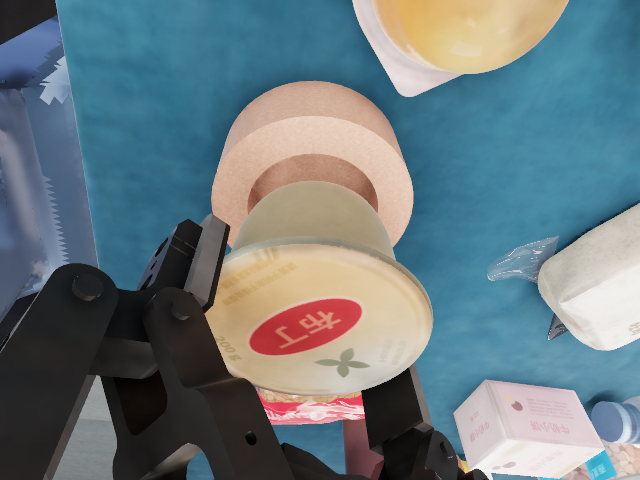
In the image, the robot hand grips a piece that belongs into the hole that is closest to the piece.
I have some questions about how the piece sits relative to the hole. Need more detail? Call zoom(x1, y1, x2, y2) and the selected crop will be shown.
zoom(160, 60, 530, 430)
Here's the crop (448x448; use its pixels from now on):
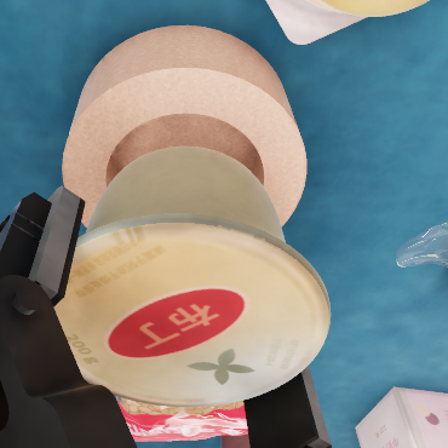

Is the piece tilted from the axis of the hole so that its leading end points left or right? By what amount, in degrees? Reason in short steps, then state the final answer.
Leading end at (187, 211)
50 mm back along its center line: (181, 332)
If it were straight, that would be at (190, 332)
The difference has a component of 9.0 px left
At about 3.8 px/mm, that's 9.0 / 3.8 = 2.4 mm
Its tail end leans asin(2.4 / 50) = 3° that way, so its leading end points right
Answer: 3 degrees right

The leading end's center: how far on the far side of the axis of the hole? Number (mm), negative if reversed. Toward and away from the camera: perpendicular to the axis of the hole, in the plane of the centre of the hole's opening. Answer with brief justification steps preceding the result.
Leading end at (187, 211), hole at (185, 183)
Gap along the axis ≈ 32.1 mm
Pushed straight in, it lands at (185, 158)
Its miss has a component of 25.6 px towards the camera
Scale that way ≈ 2.08 px/mm
Offset = 25.6 / 2.08 = 12.3 mm
Answer: -12.3
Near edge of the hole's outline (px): (183, 113)
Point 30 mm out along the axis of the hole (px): (186, 234)
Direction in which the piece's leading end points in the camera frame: [0.02, -0.65, 0.76]
